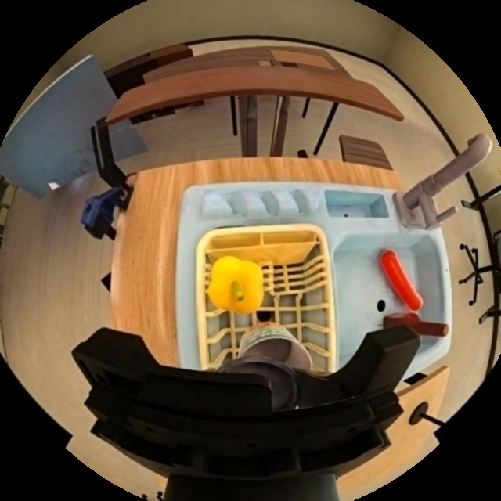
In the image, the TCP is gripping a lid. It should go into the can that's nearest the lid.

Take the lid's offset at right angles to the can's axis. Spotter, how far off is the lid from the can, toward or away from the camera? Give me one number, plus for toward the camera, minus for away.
-6.2 mm

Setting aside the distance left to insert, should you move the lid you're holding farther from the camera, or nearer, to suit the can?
Nearer

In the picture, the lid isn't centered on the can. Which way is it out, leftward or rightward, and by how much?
Leftward, 17.7 mm

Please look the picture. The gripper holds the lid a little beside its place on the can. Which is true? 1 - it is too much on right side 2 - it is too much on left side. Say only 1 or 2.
2

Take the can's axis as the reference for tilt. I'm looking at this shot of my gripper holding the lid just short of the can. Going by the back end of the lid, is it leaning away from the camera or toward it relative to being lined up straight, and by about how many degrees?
Away from the camera, 5°
